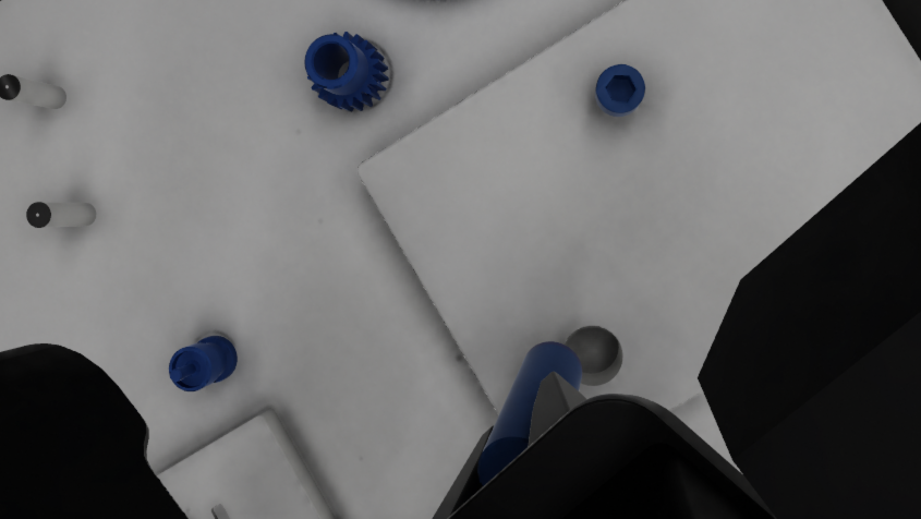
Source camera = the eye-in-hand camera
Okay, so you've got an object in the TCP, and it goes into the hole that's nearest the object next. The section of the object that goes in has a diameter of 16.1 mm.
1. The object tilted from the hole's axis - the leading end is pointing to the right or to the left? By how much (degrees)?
Right, 7°
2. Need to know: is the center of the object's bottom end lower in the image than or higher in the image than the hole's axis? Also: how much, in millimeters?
Lower, 1 mm
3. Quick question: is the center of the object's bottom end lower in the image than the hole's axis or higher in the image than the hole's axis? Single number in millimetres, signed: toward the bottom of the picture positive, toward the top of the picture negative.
+1
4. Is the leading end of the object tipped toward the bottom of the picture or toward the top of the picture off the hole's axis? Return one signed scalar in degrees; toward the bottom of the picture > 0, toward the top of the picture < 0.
-10
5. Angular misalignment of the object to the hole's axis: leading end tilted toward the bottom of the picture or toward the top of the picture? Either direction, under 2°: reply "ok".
Up
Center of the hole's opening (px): (592, 355)
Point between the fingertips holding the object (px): (533, 420)
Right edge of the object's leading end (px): (582, 371)
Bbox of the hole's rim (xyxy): [563, 326, 622, 385]
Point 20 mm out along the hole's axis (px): (595, 373)
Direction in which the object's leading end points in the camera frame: [0.20, -0.17, 0.96]
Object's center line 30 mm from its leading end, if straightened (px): (549, 402)
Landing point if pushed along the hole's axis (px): (553, 359)
